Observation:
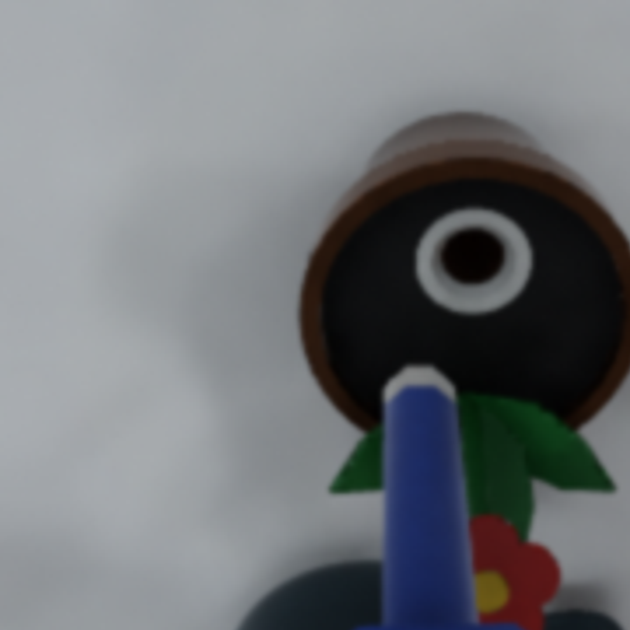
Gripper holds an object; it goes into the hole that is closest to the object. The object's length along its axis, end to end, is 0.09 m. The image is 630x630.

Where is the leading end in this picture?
[418, 391]
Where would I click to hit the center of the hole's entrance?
[473, 262]
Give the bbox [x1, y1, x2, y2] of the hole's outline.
[434, 226, 512, 297]
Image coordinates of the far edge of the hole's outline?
[475, 297]
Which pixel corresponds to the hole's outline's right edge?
[513, 259]
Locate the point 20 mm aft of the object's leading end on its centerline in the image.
[422, 470]
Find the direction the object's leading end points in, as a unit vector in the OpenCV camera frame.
[-0.03, -0.57, 0.82]
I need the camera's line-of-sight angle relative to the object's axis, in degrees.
31
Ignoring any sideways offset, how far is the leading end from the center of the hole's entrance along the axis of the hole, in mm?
54 mm
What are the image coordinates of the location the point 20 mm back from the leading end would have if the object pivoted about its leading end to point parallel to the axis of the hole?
[420, 472]
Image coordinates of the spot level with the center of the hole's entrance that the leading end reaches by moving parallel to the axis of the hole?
[416, 241]
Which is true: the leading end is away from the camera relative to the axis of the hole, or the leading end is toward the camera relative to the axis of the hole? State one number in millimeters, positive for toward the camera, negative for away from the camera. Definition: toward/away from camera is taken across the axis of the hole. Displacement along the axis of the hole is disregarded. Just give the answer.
5
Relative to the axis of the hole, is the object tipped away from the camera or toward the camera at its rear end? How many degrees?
1° toward
